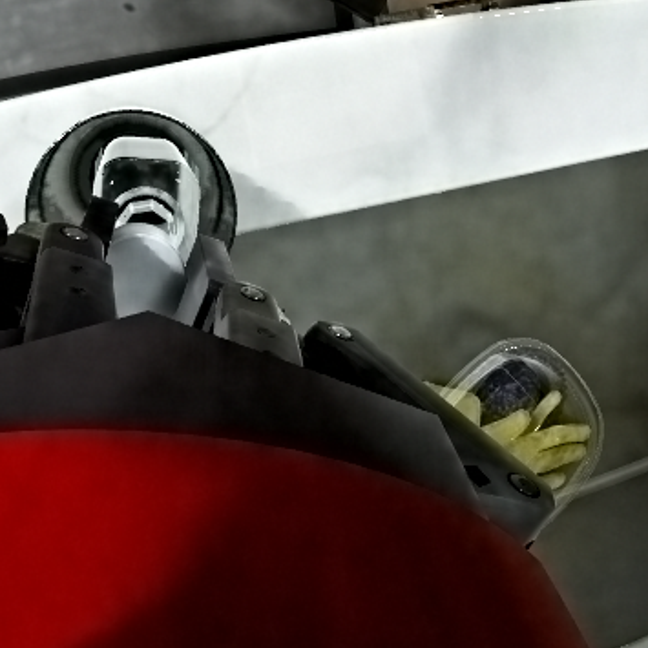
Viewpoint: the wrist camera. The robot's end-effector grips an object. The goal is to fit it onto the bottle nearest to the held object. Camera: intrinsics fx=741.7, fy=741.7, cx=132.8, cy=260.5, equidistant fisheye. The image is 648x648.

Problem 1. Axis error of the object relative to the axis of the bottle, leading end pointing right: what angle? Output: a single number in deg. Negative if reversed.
-0.2
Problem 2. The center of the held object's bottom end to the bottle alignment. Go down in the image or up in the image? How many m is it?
Up, 0.002 m
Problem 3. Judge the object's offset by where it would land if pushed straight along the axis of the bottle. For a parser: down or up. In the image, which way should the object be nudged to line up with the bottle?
up
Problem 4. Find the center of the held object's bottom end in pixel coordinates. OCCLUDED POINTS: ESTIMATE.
(137,266)
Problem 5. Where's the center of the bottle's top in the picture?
(146,235)
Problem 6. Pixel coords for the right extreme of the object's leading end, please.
(181,266)
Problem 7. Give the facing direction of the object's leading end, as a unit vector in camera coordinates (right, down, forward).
[-0.01, -0.21, 0.98]
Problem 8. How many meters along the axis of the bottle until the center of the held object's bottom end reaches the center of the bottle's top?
Can't tell exactly from nearly end-on: probably 0.010 to 0.032 m. A look from the side would help.
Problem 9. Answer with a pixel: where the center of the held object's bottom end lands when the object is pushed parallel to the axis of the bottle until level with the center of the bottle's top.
(136,244)
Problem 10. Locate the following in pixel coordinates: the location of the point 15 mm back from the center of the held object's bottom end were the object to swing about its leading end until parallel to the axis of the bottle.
(137,282)
